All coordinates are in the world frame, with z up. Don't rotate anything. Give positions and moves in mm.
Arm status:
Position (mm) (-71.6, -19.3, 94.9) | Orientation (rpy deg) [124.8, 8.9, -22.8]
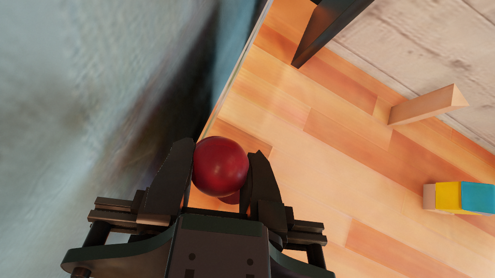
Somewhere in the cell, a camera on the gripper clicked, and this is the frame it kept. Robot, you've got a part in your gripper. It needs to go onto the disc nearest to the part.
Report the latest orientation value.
[124.8, 8.9, -22.8]
